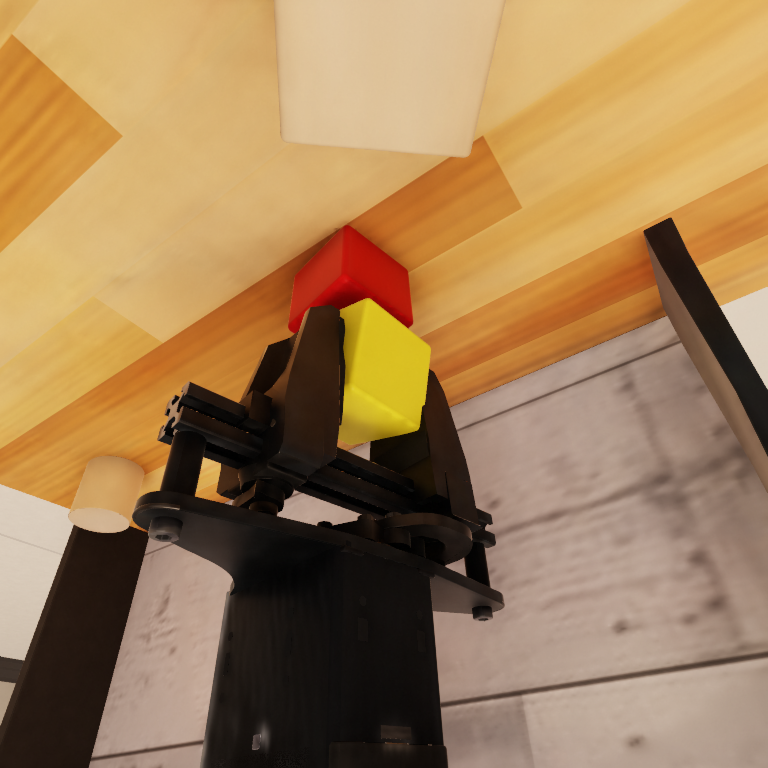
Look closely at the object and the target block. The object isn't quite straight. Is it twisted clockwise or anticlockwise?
clockwise
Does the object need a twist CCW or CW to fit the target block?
It needs a 6° twist CCW.
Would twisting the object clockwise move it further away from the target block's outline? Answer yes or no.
Yes
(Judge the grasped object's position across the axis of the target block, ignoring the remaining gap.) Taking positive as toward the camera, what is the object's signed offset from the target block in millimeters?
+2.6 mm
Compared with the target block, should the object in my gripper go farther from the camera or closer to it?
It should go farther from the camera.
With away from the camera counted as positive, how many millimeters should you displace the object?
2.6 mm
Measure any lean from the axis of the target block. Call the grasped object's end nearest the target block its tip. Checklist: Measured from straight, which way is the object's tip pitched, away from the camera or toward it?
The tip is pitched 13° toward the camera.
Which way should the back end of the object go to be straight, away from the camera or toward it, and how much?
Toward the camera, 13 degrees.
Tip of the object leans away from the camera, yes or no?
No
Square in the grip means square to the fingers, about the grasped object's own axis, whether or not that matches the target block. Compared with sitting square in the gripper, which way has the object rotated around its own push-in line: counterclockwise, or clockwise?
It has rotated clockwise, by 6 degrees.
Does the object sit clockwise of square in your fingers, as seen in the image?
Yes
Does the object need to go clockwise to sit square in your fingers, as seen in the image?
No
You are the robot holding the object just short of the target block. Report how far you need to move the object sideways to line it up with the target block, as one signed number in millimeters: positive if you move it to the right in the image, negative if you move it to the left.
-4.9 mm
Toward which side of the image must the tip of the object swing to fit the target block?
Left
